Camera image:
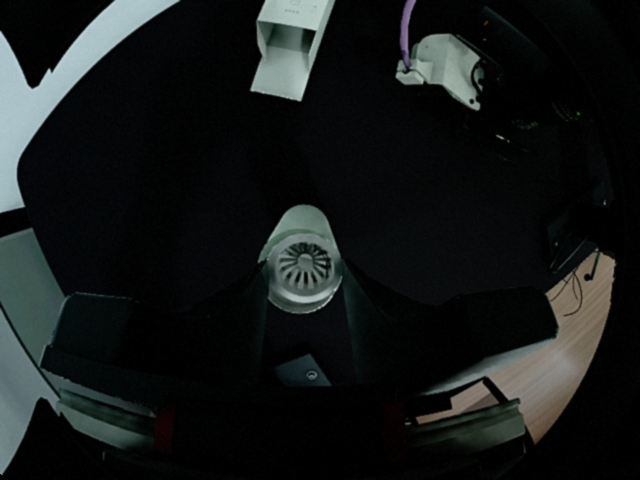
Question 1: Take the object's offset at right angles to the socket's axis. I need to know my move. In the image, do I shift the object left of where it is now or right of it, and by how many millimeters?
Left of it, 3.1 mm
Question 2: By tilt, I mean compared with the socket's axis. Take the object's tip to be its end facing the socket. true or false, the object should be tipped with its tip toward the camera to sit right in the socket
false
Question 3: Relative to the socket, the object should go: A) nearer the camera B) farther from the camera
B
